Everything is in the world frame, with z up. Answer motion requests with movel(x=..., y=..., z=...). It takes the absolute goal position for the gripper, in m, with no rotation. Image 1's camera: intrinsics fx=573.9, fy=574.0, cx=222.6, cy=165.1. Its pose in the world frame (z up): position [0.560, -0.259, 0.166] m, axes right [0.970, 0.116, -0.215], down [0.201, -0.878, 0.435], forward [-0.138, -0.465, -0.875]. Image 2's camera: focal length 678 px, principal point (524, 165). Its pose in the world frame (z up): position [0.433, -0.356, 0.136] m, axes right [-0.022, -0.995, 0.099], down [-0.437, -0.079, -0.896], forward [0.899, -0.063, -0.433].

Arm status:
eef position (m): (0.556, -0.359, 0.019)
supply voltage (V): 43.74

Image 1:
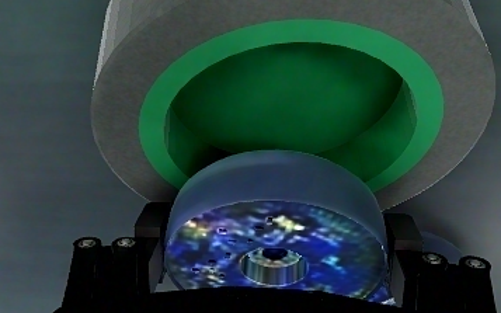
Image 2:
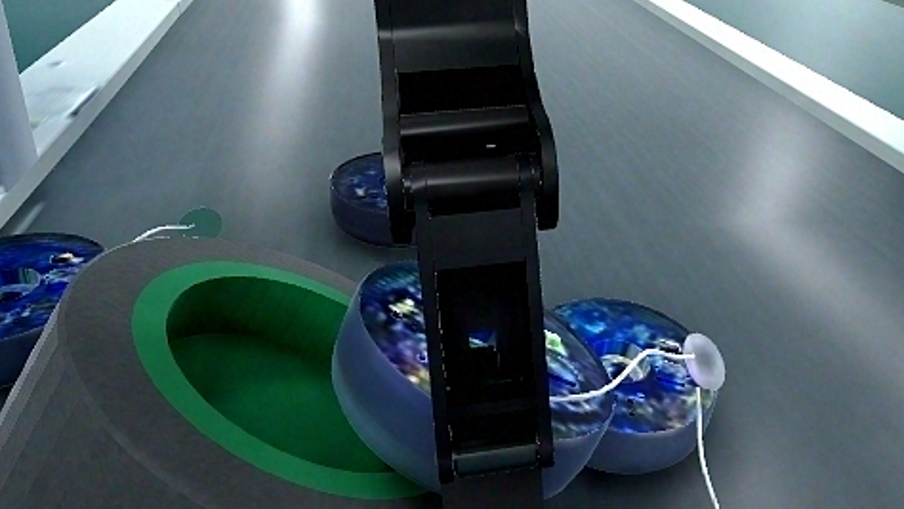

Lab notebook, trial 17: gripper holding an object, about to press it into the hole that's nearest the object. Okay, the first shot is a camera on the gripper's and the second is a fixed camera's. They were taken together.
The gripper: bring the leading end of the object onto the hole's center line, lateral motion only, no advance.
movel(x=0.557, y=-0.329, z=0.034)
